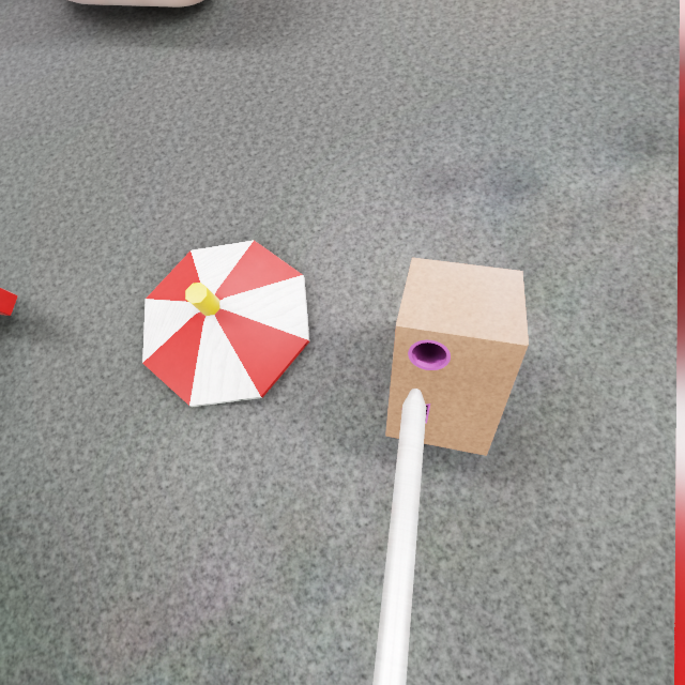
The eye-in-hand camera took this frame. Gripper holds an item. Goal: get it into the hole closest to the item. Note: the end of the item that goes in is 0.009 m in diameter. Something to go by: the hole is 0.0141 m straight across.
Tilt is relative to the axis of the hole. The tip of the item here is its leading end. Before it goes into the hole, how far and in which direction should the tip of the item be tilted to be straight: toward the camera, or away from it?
11° away from the camera
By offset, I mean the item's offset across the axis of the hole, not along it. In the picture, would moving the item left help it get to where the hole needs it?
No
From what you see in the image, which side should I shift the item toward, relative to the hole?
The right
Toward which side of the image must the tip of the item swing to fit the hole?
Right
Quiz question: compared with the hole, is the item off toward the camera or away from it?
Away from it
